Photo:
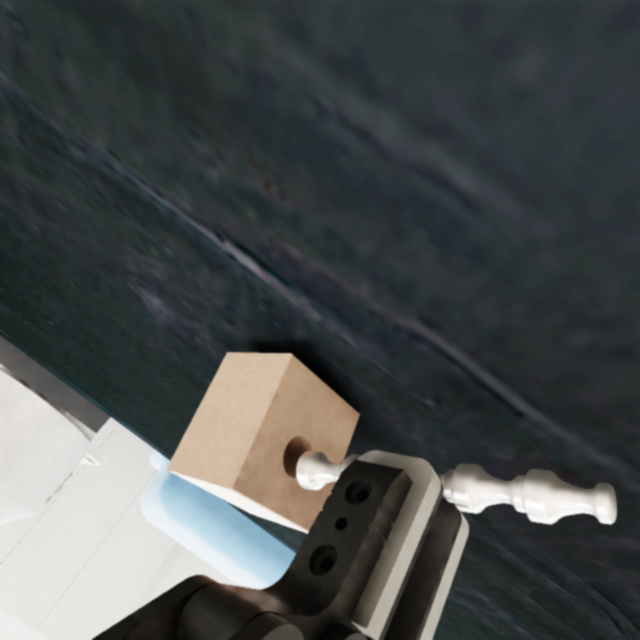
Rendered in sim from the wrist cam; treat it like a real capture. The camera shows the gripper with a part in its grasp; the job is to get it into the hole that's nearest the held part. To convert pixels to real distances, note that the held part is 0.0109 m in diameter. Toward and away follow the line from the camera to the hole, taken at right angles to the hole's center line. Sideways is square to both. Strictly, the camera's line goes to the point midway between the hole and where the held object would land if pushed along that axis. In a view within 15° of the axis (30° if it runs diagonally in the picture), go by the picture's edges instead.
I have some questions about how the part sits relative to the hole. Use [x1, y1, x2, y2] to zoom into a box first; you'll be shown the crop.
[230, 380, 360, 510]
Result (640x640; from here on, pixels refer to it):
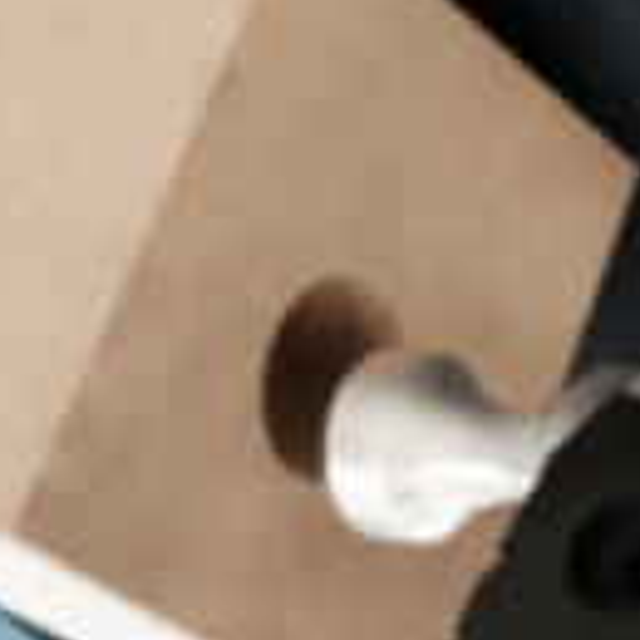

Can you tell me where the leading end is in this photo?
[382, 441]

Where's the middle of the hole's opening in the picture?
[335, 378]

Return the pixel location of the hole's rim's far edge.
[401, 393]

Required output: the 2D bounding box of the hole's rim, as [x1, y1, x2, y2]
[262, 275, 403, 483]

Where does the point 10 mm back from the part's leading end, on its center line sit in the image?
[511, 456]

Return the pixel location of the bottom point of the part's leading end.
[368, 535]

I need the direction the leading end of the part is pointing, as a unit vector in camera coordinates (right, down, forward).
[-0.77, 0.10, 0.63]

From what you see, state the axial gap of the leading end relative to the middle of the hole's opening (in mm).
12.8 mm

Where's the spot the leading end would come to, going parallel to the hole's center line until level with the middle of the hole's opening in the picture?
[237, 408]

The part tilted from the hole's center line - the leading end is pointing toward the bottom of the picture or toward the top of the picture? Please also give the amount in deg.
down, 5°

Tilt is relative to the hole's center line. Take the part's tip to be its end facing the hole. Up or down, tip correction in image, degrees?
Up 5°

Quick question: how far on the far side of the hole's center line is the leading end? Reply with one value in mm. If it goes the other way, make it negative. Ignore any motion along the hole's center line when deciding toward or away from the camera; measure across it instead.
-8.4

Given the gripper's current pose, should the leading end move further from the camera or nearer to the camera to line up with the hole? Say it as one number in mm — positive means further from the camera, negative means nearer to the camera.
8.4

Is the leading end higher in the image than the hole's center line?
no

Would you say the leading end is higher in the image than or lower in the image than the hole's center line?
lower
